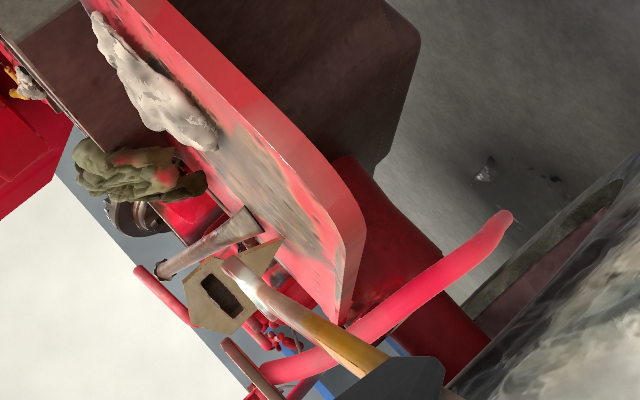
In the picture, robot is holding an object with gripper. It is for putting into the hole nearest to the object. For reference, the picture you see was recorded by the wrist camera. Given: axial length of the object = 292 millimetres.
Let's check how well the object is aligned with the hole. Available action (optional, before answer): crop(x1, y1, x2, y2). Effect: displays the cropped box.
crop(170, 180, 350, 360)
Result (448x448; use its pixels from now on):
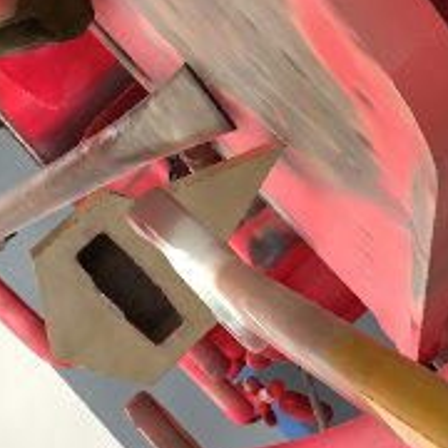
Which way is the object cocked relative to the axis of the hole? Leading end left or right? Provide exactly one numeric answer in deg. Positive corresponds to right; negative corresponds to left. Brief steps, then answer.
Leading end at [189, 259]
50 mm back along its center line: [254, 300]
If it were straight, that would be at [226, 282]
The difference has a component of 28.2 px right
At about 6.32 px/mm, that's 28.2 / 6.32 = 4.5 mm
Its tail end leans asin(4.5 / 50) = 5° that way, so its leading end points left
Final answer: -5
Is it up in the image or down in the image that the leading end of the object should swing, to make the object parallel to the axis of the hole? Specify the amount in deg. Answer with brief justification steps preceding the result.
Leading end at [189, 259]
50 mm back along its center line: [254, 300]
If it were straight, that would be at [226, 282]
The difference has a component of 18.7 px down in the image
At about 6.41 px/mm, that's 18.7 / 6.41 = 2.9 mm
Its tail end leans asin(2.9 / 50) = 3° that way, so its leading end points up in the image
Final answer: Down, 3°
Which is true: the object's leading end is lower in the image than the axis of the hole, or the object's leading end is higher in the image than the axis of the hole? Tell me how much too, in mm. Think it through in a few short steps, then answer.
Leading end at [189, 259], hole at [129, 289]
Gap along the axis ≈ 216.2 mm
Pushed straight in, it lands at [111, 209]
Its miss has a component of 80.3 px up in the image
Scale that way ≈ 3.12 px/mm
Offset = 80.3 / 3.12 = 25.7 mm
Final answer: Higher, 25.7 mm
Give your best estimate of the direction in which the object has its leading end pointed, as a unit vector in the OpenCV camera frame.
[-0.32, 0.00, 0.95]
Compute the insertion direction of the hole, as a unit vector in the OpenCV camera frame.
[-0.23, 0.06, 0.97]
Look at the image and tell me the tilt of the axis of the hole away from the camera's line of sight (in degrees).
7°
